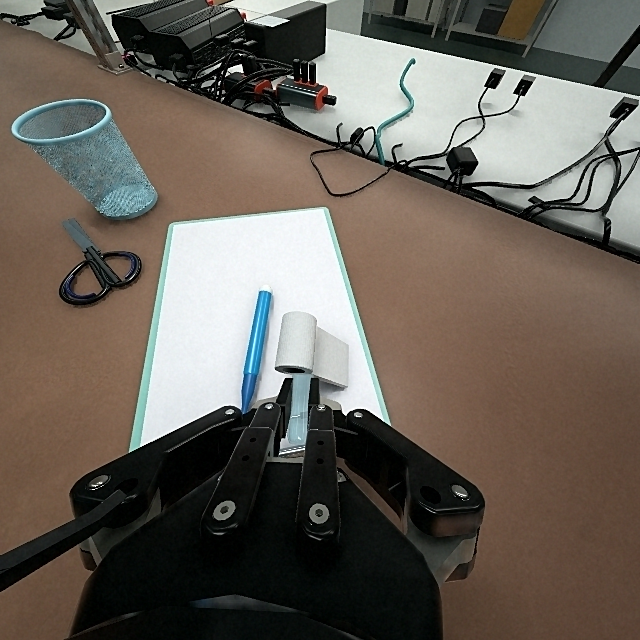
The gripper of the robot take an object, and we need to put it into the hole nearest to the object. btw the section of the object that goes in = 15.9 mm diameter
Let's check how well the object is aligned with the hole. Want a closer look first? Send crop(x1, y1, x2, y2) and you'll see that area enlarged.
crop(220, 350, 340, 470)
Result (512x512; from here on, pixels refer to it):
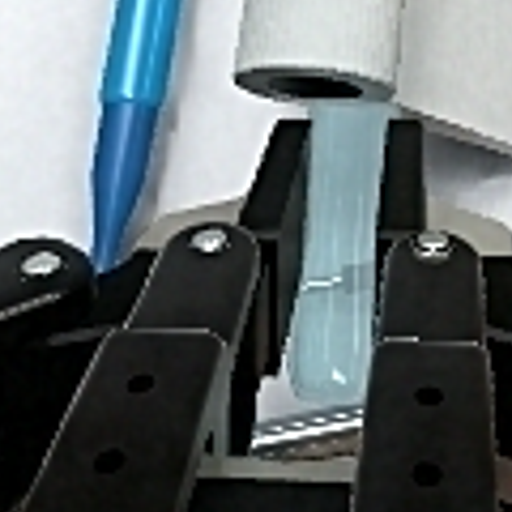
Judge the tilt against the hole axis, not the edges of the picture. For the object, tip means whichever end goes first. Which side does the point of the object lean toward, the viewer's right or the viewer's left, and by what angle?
The viewer's left, 1.9°
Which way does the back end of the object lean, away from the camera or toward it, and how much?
Away from the camera, 8.1 degrees.
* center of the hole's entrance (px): [314, 88]
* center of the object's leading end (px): [355, 103]
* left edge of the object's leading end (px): [309, 101]
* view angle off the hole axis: 76.5°
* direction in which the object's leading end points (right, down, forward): [0.05, -0.95, 0.32]
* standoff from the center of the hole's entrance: 2 mm
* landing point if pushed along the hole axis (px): [356, 92]
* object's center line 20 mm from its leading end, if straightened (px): [343, 226]
